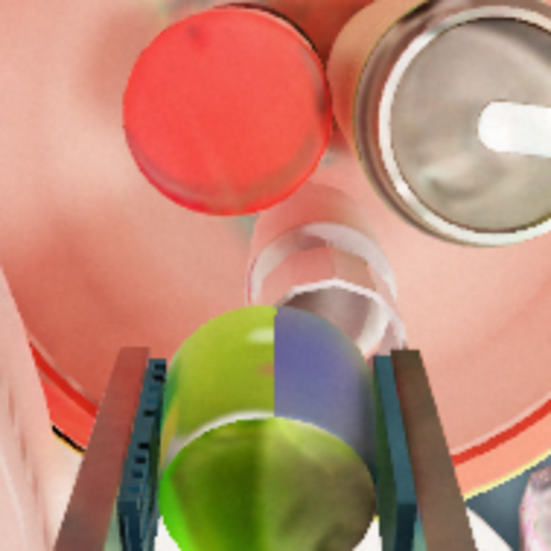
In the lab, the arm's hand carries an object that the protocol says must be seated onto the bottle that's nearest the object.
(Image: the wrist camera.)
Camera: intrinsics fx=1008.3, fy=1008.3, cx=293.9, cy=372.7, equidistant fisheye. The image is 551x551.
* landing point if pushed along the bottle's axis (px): (269, 357)

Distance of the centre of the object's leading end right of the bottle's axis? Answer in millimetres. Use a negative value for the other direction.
-12.7

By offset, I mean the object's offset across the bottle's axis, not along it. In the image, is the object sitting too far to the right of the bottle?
No
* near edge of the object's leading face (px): (261, 302)
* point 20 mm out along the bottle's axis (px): (334, 392)

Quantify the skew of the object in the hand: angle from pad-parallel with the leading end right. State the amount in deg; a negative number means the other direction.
0

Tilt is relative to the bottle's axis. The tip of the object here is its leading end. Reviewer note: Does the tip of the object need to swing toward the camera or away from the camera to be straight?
The tip needs to swing 12° away from the camera.

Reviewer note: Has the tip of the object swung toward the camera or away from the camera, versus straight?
The tip has swung 12° toward the camera.
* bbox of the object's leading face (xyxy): [164, 302, 373, 477]
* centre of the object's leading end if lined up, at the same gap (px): (335, 395)
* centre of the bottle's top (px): (329, 357)
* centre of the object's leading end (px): (269, 394)

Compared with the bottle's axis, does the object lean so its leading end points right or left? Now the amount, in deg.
right, 1 deg
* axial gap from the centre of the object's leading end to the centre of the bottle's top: 21.6 mm
